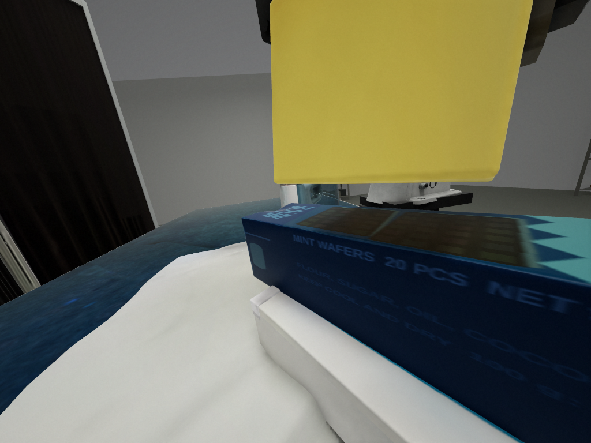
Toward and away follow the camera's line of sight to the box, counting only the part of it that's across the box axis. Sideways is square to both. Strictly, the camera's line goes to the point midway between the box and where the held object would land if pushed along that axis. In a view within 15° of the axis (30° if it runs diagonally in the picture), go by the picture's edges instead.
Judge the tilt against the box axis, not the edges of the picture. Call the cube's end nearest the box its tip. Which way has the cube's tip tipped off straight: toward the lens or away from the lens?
Toward the lens, by 7°.

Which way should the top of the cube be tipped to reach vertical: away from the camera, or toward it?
toward

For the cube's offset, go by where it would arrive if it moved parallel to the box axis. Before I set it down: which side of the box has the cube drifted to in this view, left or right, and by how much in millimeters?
Left, 2 millimeters

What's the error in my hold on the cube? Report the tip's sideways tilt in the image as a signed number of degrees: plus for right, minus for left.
-4°

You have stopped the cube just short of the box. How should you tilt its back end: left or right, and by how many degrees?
Left, 4°

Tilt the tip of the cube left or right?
Right
